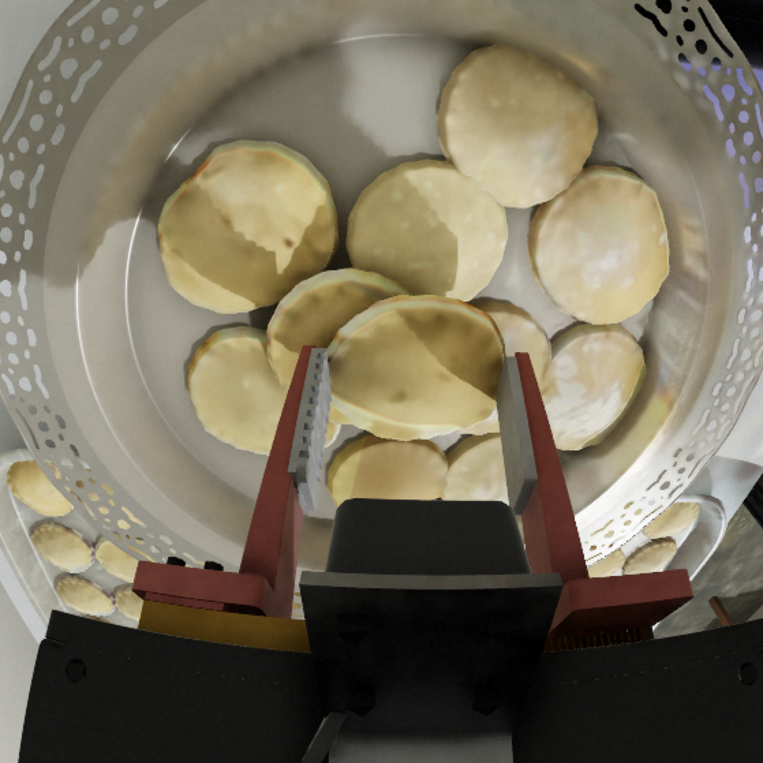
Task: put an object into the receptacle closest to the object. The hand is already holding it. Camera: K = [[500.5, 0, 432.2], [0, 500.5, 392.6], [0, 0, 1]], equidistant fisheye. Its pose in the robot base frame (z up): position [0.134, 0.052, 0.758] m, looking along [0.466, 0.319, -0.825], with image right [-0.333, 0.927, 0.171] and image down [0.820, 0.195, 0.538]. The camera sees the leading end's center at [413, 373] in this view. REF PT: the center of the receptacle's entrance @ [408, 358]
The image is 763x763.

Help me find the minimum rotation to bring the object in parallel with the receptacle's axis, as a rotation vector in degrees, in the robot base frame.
[-7, -4, 0]
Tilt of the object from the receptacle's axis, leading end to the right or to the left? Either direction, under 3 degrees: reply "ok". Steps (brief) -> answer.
Leading end at [413, 373]
10 mm back along its center line: [413, 392]
If it were straight, that would be at [418, 392]
The difference has a component of 4.8 px to the left
At about 3.56 px/mm, that's 4.8 / 3.56 = 1.3 mm
Its tail end leans asin(1.3 / 10) = 7° that way, so its leading end points to the right
Answer: right
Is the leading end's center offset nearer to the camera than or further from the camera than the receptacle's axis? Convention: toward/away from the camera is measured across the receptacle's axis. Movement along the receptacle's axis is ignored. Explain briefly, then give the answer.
Leading end at [413, 373], receptacle at [408, 358]
Gap along the axis ≈ 6.7 mm
Pushed straight in, it lands at [410, 362]
Its miss has a component of 4.6 px further from the camera
Scale that way ≈ 2.81 px/mm
Offset = 4.6 / 2.81 = 1.6 mm
Answer: further
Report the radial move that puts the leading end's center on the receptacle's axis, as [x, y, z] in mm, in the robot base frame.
[-1.3, -0.9, 0.0]
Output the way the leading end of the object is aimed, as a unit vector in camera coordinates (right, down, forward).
[-0.04, -0.56, 0.83]
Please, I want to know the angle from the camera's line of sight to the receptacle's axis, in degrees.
30 degrees
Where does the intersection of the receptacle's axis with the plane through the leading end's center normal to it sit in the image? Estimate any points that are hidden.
[411, 369]
